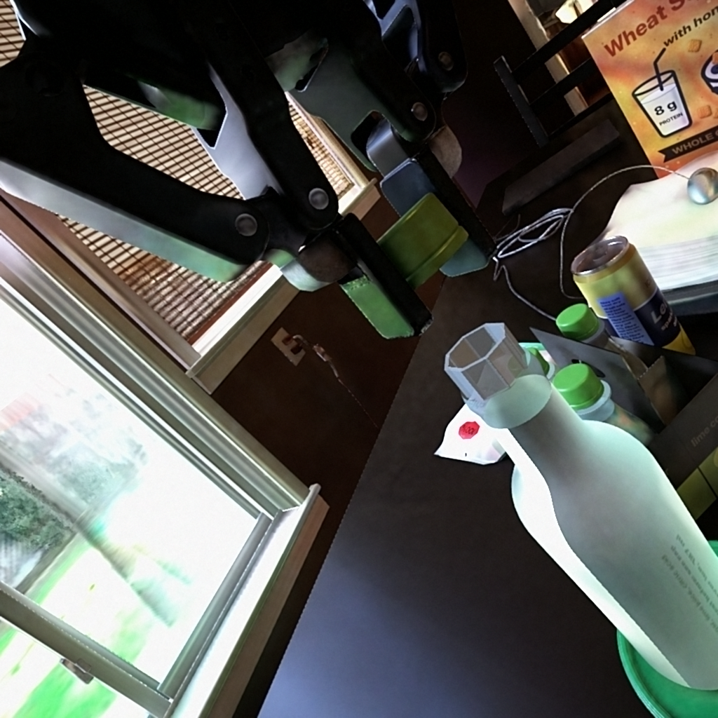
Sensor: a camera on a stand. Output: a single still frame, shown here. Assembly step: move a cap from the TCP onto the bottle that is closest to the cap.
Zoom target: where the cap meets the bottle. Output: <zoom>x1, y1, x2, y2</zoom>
<zoom>340, 220, 570, 450</zoom>
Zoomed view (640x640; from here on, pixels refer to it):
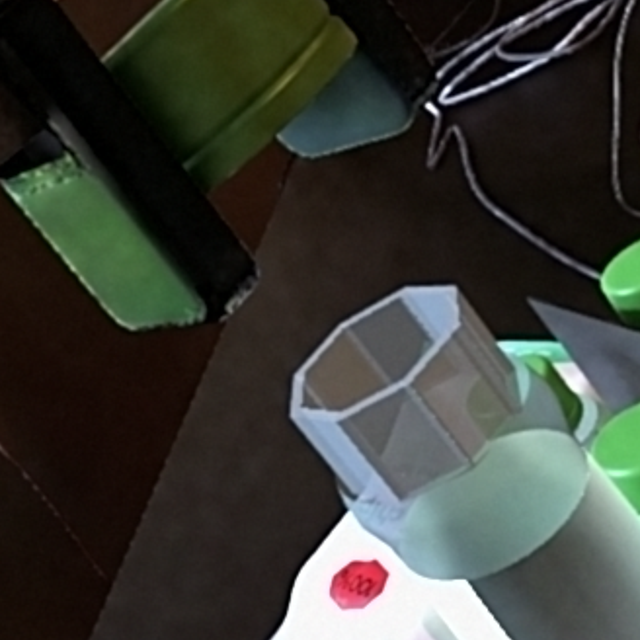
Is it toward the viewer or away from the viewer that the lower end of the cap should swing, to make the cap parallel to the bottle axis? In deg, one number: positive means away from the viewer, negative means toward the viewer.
7
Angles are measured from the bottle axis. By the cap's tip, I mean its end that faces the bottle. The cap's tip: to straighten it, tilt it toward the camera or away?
Away, by 7°.
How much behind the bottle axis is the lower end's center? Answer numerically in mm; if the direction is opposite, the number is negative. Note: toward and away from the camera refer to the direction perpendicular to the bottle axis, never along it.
3.3
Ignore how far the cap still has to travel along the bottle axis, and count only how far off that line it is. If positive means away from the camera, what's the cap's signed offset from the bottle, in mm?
+3.3 mm
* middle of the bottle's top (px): (371, 351)
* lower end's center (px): (253, 131)
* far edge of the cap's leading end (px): (243, 119)
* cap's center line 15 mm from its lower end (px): (156, 22)
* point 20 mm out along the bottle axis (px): (264, 213)
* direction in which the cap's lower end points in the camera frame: [0.68, 0.71, 0.17]
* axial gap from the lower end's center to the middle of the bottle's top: 26.8 mm
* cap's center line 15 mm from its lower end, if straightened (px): (165, 16)
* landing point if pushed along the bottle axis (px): (395, 318)
